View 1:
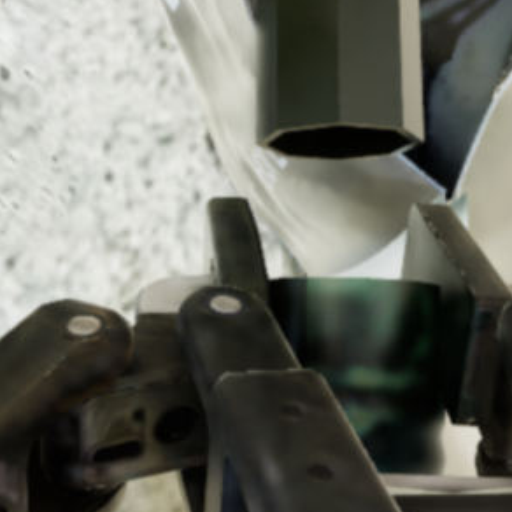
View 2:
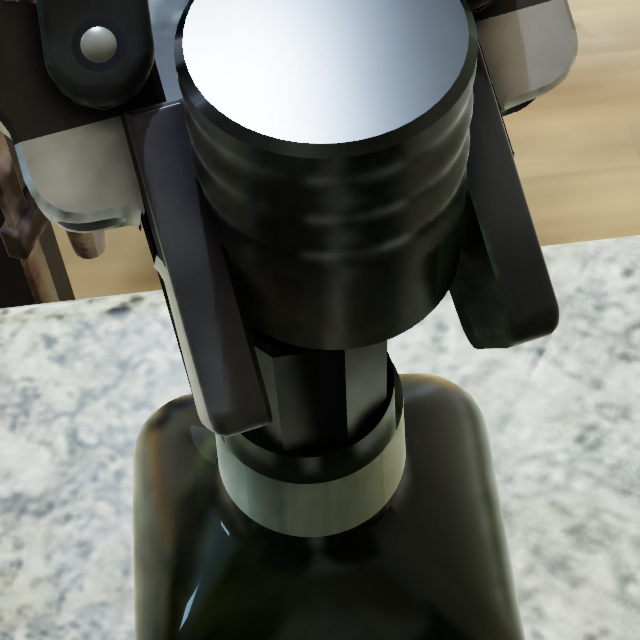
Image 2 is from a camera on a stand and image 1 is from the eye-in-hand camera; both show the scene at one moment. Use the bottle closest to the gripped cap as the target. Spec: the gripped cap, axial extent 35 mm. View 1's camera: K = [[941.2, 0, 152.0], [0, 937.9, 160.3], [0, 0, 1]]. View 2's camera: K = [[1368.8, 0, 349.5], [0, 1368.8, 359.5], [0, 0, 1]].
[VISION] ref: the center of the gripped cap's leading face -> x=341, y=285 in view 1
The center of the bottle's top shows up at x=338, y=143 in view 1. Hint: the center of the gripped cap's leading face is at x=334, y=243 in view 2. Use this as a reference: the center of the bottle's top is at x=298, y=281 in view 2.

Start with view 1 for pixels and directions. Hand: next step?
Move the gripped cap 11 mm toward the viewer. Then slide it straight on.
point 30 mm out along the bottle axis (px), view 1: x=341, y=339
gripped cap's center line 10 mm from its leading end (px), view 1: x=342, y=348
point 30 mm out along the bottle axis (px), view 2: x=286, y=138
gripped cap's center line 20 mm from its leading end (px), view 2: x=329, y=135
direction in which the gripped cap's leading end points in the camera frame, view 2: [0.02, 0.52, 0.85]
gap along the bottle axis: 21 mm
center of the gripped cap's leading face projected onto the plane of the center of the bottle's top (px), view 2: x=338, y=337
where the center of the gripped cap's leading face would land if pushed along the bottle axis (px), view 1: x=339, y=158

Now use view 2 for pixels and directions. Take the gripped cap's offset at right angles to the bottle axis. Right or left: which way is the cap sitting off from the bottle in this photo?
right
